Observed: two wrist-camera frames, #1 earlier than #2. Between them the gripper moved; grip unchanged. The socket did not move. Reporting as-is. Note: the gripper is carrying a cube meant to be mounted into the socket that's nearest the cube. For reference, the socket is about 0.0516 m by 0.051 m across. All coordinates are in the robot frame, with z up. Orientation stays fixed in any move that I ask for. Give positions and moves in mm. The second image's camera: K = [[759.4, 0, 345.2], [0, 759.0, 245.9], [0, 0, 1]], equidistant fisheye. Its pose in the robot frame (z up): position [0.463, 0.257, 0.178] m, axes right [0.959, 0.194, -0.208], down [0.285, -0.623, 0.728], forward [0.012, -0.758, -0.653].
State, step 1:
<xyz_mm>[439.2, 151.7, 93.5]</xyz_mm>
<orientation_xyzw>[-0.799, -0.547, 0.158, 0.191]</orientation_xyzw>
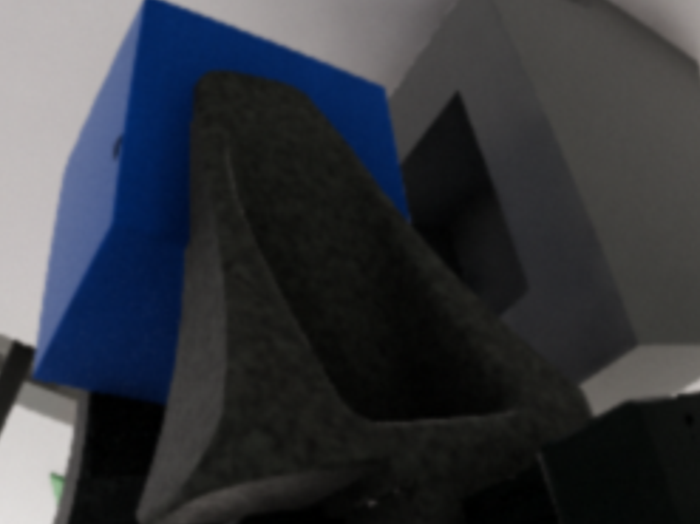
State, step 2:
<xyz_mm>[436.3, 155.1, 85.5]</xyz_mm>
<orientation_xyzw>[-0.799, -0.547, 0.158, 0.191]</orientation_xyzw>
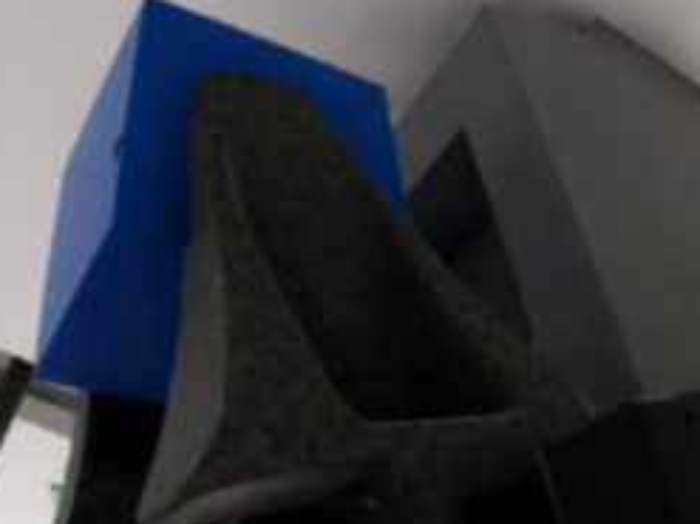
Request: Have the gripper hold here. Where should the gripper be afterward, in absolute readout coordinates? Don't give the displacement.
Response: [436.3, 155.1, 85.5]
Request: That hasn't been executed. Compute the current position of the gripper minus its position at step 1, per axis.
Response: [-2.9, 3.4, -8.0]
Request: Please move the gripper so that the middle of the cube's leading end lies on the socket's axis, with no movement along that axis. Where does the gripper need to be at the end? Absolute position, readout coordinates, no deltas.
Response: [432.5, 144.2, 83.3]
